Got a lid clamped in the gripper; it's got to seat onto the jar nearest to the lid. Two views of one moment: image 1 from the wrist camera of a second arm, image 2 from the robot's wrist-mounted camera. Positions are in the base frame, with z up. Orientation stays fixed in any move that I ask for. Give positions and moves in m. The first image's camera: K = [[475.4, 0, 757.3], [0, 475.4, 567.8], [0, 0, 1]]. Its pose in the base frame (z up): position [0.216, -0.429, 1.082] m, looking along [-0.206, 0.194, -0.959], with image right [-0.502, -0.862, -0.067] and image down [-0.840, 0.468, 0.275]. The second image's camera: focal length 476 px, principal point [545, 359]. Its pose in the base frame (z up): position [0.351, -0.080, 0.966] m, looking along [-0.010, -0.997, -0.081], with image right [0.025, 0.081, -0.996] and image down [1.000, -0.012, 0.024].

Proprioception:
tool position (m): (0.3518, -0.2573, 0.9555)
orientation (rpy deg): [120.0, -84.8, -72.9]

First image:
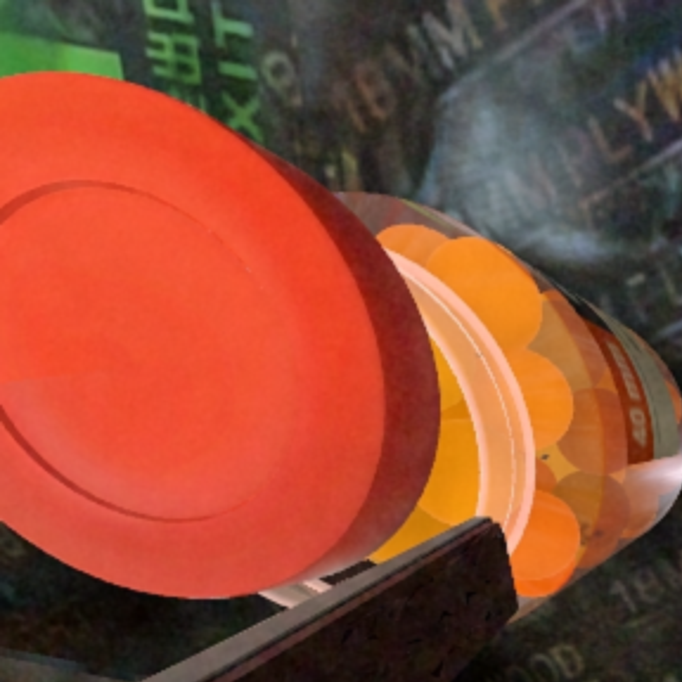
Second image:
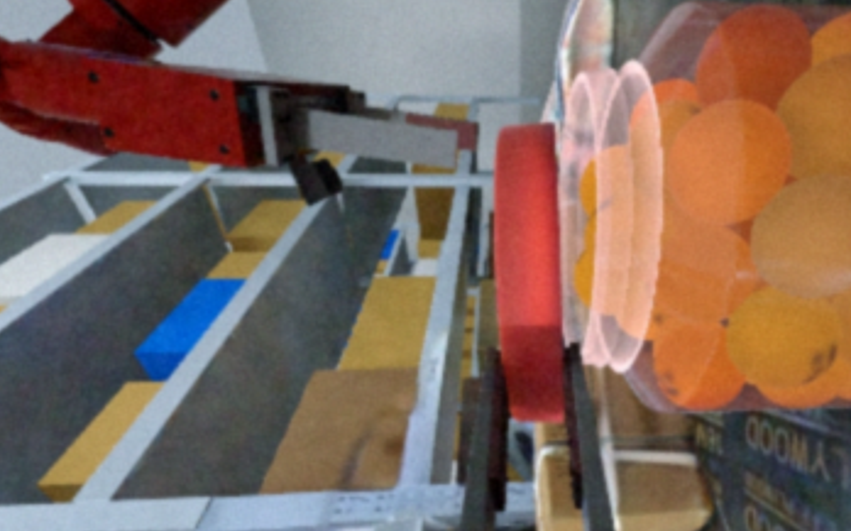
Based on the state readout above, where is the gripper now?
(0.3518, -0.2573, 0.9555)
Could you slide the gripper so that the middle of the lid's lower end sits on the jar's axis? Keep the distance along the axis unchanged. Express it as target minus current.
(-0.0230, -0.0014, 0.0000)
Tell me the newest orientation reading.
[120.0, -84.8, -72.9]
